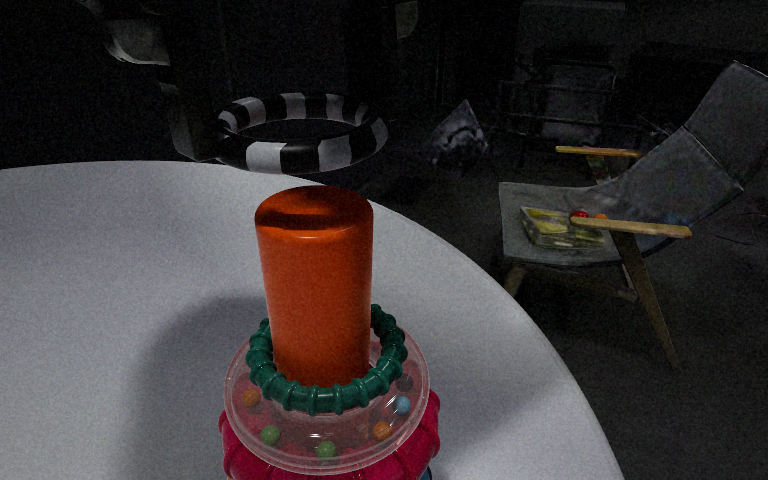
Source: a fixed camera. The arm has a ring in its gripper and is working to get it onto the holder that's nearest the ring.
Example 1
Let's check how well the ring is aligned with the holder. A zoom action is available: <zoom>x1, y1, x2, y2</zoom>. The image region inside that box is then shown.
<zoom>120, 60, 390, 330</zoom>
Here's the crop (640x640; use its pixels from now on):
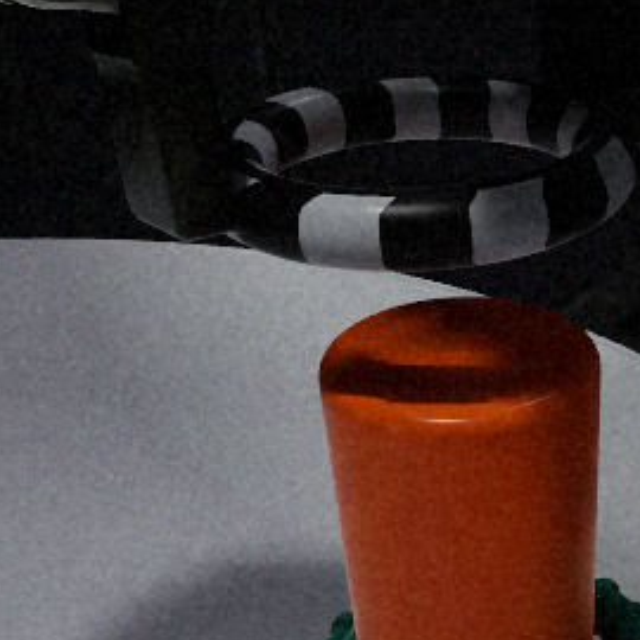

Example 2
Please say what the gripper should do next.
Move the ring 4.1 mm right and 8.2 mm to the near side. Then push it straight on.

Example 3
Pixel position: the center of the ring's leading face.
(421, 196)

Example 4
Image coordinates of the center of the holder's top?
(460, 346)

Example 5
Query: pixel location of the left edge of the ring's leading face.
(210, 205)

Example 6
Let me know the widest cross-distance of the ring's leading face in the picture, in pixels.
415 px

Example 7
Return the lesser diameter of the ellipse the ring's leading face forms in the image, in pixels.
146 px

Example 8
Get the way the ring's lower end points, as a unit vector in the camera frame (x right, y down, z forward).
[-0.01, 0.86, 0.52]

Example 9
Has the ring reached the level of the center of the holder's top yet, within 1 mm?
no

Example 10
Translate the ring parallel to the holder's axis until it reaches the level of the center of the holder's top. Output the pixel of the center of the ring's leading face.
(430, 323)

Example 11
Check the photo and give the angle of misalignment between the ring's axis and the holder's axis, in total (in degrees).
0°
